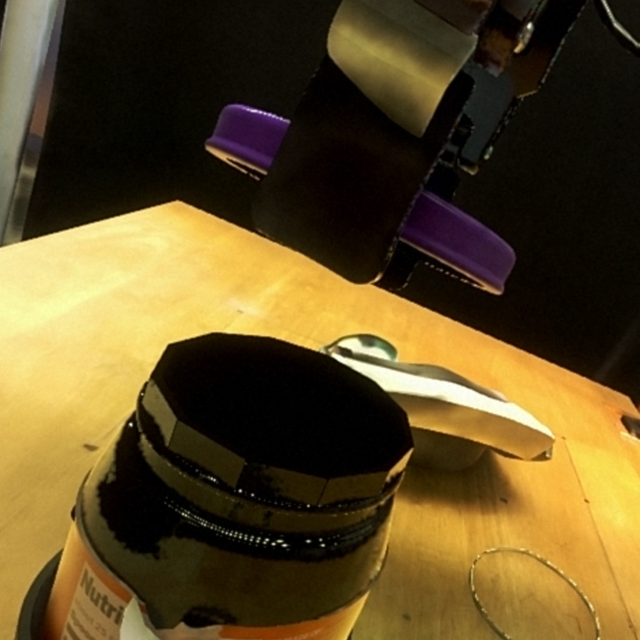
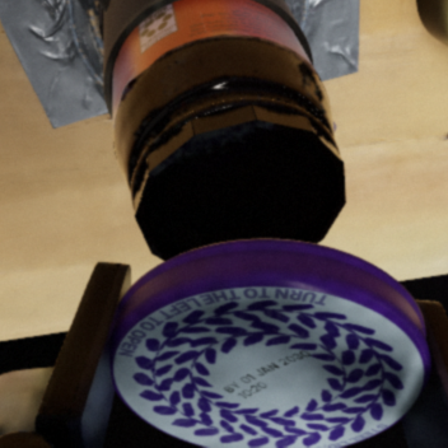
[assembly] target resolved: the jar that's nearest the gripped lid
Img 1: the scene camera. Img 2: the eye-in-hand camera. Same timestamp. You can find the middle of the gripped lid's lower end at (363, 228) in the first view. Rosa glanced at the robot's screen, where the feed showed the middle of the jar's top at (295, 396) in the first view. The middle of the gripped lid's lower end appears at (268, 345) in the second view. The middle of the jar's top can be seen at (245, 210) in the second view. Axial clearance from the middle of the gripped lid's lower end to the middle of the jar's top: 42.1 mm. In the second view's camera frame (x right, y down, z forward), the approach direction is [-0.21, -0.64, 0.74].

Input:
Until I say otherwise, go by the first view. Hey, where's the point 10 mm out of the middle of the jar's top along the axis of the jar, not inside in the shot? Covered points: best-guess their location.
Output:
(310, 359)
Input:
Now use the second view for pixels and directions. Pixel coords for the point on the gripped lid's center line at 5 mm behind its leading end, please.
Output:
(268, 366)
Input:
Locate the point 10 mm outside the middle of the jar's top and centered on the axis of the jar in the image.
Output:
(252, 236)
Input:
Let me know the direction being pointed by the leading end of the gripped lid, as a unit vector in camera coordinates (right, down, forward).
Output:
[0.02, -0.61, 0.79]
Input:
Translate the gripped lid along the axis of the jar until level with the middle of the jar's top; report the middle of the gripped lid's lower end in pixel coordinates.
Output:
(235, 211)
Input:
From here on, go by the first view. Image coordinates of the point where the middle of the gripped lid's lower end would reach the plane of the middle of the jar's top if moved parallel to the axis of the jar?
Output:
(298, 391)
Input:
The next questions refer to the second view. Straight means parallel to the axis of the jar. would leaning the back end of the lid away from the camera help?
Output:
yes
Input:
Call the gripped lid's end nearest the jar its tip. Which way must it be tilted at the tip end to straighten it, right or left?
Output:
left
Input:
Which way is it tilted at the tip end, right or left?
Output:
right
